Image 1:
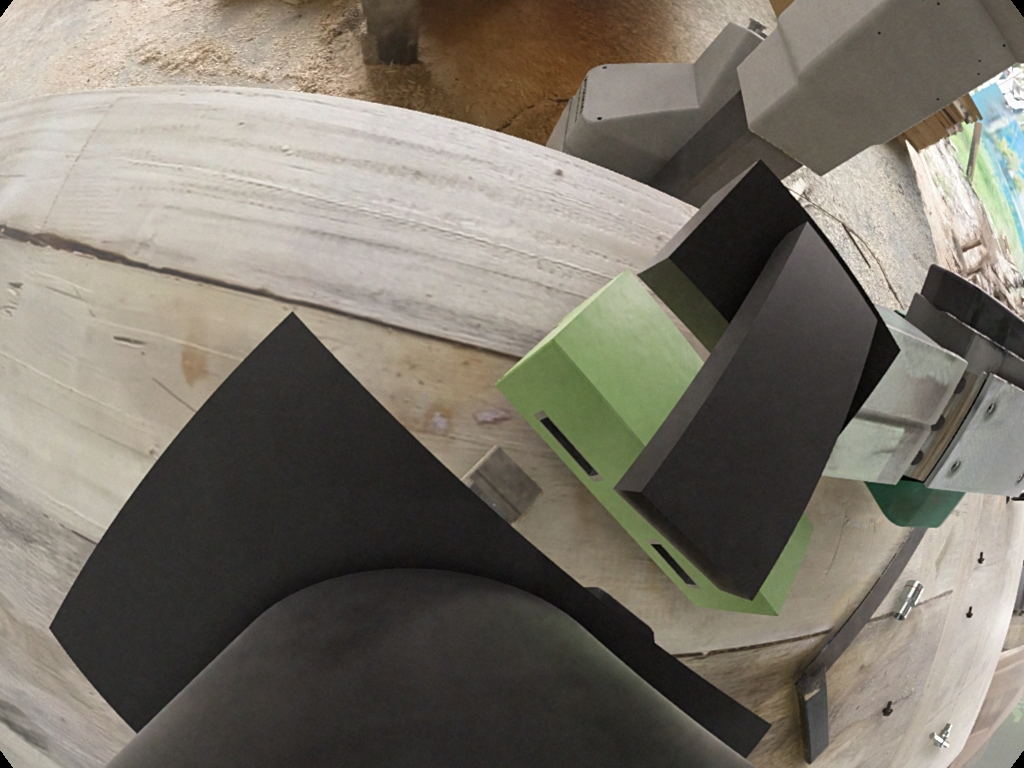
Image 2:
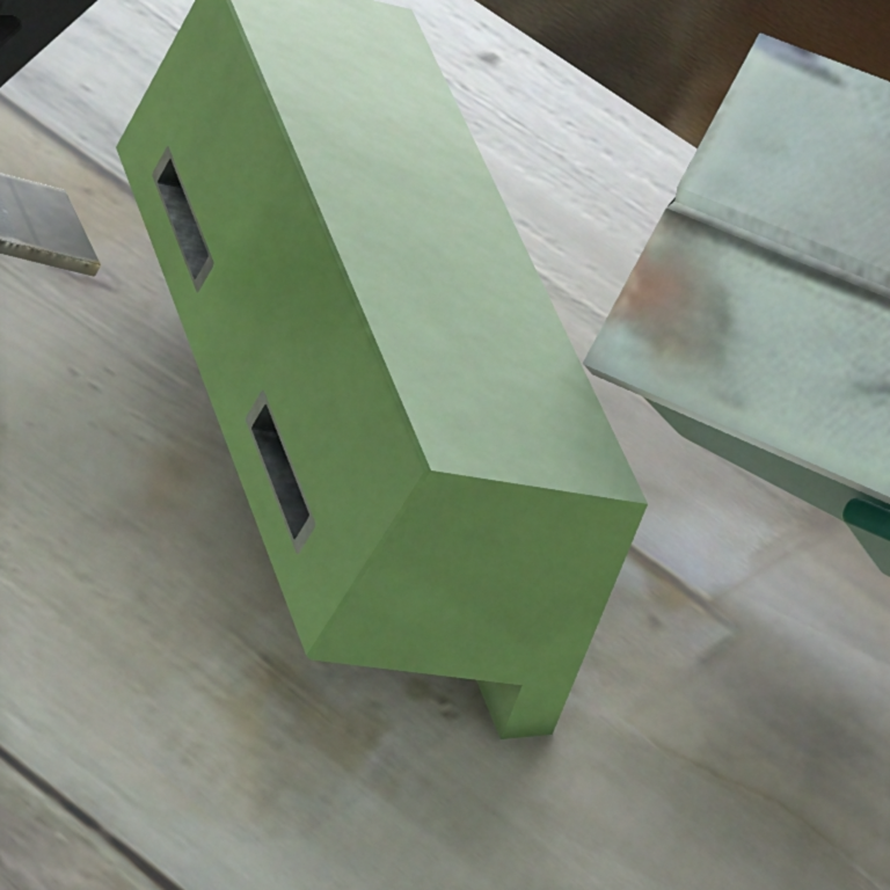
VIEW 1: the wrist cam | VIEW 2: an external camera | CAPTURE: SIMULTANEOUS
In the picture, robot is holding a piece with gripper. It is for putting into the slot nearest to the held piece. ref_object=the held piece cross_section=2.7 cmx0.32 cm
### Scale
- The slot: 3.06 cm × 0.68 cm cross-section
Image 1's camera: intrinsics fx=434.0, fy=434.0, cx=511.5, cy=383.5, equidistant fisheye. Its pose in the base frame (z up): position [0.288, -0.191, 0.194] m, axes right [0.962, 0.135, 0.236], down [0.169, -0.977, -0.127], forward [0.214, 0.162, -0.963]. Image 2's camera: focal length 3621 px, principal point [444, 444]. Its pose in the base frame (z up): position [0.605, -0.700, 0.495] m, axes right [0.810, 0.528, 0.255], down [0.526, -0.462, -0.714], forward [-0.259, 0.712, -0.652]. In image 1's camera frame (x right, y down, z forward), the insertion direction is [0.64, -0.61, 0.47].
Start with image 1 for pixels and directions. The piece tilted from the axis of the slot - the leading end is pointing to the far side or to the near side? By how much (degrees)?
4° to the far side
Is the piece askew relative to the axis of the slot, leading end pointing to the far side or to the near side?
Far side
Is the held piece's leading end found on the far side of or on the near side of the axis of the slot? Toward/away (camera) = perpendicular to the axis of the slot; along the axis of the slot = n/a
Far side
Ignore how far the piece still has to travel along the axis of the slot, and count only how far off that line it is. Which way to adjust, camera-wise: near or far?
Near.
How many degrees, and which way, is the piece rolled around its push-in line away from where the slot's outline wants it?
6° counterclockwise.
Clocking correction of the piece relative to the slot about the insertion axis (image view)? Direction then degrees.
CW 6 deg
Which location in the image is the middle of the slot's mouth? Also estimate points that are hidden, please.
[569, 447]
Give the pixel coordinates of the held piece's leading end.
[519, 468]
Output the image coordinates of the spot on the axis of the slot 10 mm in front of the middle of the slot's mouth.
[553, 465]
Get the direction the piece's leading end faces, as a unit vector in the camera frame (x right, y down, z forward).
[0.62, -0.58, 0.53]
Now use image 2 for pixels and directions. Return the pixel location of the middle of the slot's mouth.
[182, 218]
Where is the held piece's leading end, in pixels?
[80, 233]
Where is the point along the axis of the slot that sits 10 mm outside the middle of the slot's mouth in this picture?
[138, 210]
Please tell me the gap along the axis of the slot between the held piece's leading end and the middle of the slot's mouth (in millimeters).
15.9
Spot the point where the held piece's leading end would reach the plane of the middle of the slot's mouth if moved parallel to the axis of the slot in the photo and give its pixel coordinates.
[149, 245]
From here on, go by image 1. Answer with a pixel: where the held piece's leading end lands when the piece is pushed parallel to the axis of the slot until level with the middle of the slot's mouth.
[544, 442]
